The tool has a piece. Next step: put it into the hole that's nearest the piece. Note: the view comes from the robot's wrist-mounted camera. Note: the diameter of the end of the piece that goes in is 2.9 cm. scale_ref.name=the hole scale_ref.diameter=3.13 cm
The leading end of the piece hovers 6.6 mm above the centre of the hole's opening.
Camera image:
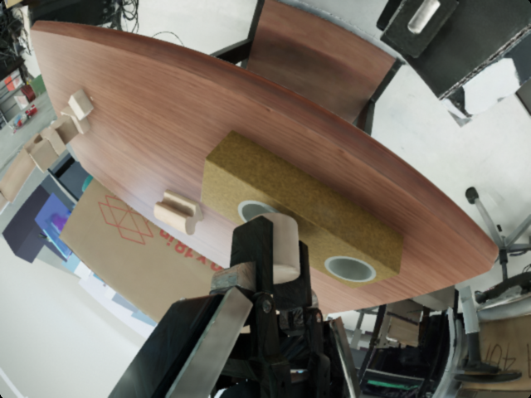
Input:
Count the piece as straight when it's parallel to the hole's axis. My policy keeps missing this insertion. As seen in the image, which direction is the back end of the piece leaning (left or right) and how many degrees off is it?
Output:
Right, 23 degrees
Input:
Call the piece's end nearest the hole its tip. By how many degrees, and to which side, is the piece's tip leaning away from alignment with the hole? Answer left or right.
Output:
23 degrees, left
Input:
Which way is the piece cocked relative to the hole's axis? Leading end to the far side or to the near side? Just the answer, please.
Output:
Far side
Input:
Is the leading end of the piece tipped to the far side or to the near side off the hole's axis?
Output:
Far side
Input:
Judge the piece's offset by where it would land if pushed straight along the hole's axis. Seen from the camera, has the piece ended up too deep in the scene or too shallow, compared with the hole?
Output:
Too shallow
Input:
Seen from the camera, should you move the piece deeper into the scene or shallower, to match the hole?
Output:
Deeper
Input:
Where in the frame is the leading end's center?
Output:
(272, 226)
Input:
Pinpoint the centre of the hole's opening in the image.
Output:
(264, 220)
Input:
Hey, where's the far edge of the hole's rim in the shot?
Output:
(259, 230)
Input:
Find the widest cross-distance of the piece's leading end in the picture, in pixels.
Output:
50
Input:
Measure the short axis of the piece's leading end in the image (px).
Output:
27
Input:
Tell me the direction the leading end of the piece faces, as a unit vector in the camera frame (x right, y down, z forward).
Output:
[0.02, -0.78, 0.63]
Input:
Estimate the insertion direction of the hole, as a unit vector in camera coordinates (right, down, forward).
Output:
[0.42, -0.72, 0.56]
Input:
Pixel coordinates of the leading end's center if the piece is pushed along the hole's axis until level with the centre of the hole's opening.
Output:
(276, 217)
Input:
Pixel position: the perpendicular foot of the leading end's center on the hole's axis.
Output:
(259, 229)
